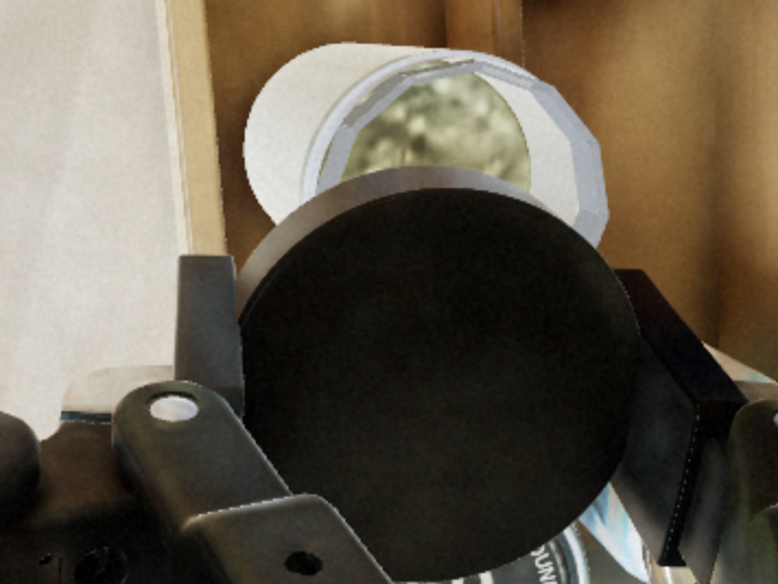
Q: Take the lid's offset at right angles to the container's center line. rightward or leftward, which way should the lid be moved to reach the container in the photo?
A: rightward
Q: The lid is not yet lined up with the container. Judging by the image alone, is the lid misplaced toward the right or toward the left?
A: Toward the left
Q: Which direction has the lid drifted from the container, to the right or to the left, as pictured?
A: It has drifted to the left.
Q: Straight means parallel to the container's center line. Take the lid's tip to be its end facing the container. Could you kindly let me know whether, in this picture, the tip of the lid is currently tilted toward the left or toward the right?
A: The tip is tilted toward the right.
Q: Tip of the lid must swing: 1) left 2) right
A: 1
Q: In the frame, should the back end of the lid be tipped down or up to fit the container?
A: up
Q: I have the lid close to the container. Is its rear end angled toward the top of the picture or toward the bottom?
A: Bottom
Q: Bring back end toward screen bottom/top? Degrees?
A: Toward screen top, 6°
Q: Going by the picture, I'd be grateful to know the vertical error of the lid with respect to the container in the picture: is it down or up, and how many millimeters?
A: Down, 14.3 mm
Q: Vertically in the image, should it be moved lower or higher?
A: Higher
